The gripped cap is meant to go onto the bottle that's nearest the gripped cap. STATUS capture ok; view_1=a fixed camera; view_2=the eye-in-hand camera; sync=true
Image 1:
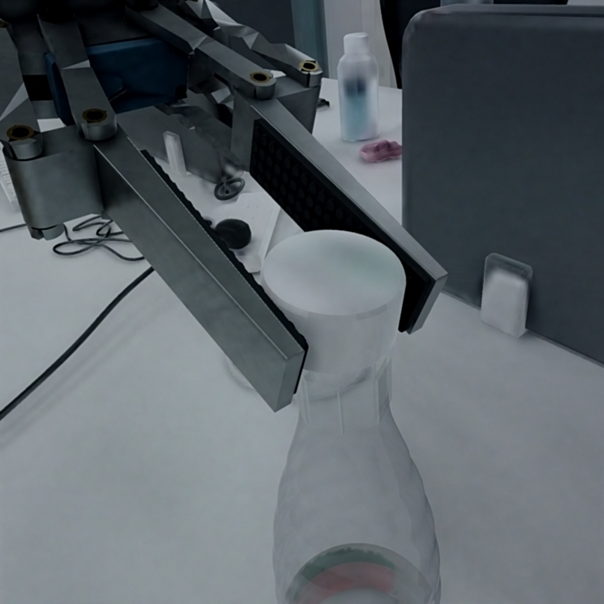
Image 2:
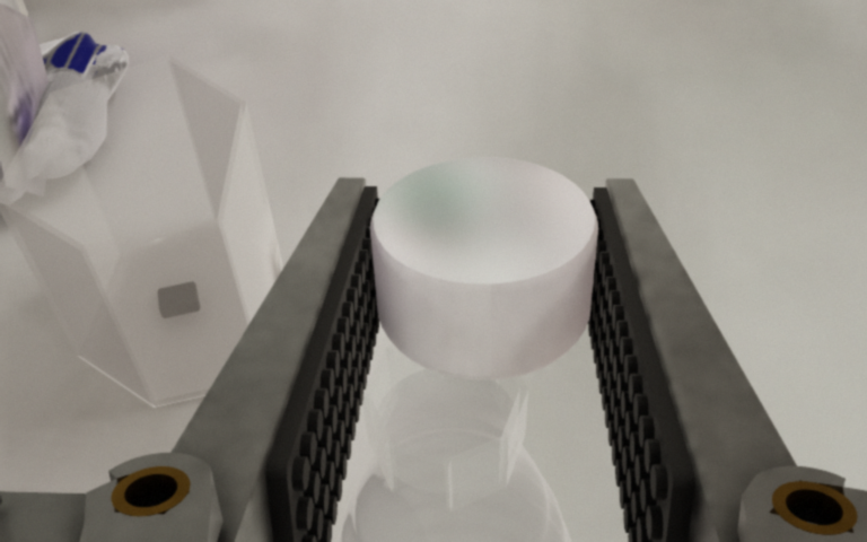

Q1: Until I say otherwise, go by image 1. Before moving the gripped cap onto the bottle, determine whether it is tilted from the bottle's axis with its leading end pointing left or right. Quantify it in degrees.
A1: Left, 6.8°
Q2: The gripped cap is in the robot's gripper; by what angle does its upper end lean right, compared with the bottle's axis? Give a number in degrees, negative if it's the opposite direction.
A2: 6.8
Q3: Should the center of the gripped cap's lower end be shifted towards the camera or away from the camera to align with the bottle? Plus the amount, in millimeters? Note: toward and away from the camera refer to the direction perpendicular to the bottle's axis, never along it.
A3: Away, 7.7 mm
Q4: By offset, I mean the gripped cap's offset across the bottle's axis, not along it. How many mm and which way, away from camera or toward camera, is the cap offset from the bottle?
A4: 7.7 mm toward the camera.
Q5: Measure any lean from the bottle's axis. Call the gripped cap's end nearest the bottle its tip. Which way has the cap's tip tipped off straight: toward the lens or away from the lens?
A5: Away from the lens, by 8.0°.
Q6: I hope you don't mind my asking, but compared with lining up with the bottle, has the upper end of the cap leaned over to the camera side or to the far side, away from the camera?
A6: Camera side
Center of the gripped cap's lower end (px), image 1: [329, 327]
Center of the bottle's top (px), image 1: [339, 358]
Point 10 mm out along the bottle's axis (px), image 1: [337, 328]
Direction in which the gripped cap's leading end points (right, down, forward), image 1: [-0.02, 0.76, 0.65]
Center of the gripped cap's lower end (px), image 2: [483, 311]
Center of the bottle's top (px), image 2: [444, 392]
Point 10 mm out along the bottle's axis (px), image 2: [442, 357]
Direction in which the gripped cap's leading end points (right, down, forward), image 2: [0.03, 0.79, 0.62]
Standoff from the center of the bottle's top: 15.9 mm
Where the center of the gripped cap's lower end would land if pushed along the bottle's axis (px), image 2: [482, 369]
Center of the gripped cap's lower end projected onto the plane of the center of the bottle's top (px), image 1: [333, 376]
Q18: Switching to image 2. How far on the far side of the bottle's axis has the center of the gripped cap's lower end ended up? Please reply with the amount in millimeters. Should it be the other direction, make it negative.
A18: 4.7
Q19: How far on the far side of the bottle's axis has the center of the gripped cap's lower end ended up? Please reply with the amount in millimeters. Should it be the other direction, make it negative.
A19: 4.7
